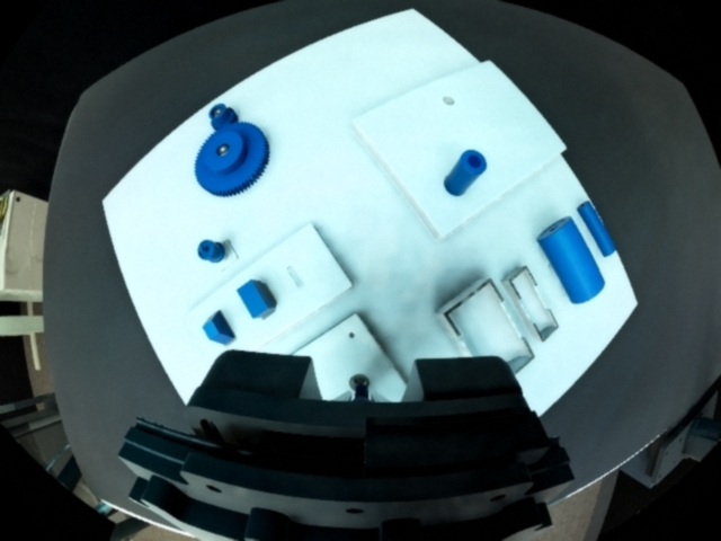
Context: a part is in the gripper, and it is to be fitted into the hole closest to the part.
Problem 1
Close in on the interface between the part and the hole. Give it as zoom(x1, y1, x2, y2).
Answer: zoom(300, 310, 420, 430)
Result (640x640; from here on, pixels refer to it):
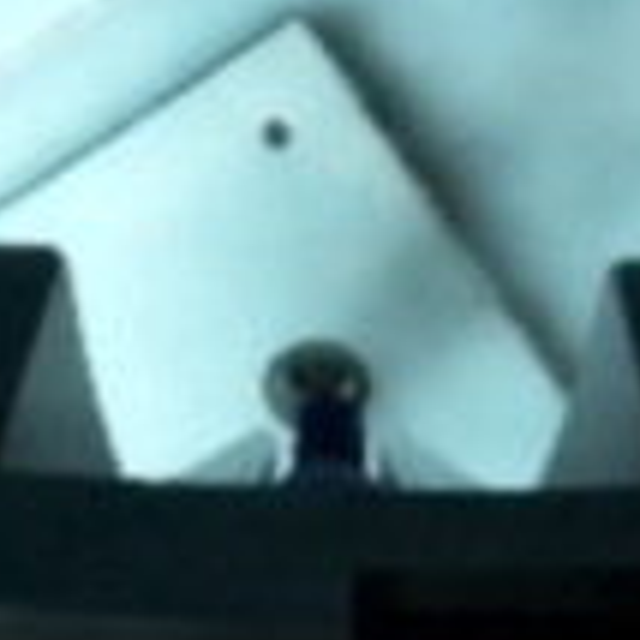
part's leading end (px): (329, 422)
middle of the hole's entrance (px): (316, 388)
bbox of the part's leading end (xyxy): [294, 392, 364, 451]
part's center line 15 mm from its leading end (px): (326, 482)
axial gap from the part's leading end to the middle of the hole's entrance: 2 mm
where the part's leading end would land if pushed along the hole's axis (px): (329, 417)
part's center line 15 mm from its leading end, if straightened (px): (328, 465)
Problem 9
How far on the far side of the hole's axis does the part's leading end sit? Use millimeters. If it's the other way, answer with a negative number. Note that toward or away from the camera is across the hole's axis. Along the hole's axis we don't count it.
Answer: +4
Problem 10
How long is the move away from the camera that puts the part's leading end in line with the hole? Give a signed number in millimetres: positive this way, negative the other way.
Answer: -4
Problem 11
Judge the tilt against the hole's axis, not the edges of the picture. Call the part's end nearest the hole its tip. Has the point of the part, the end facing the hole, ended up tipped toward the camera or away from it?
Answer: Toward the camera
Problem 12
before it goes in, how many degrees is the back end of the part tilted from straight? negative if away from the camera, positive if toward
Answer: -9°
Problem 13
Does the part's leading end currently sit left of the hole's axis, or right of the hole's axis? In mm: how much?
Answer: right, 2 mm
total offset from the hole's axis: 4 mm
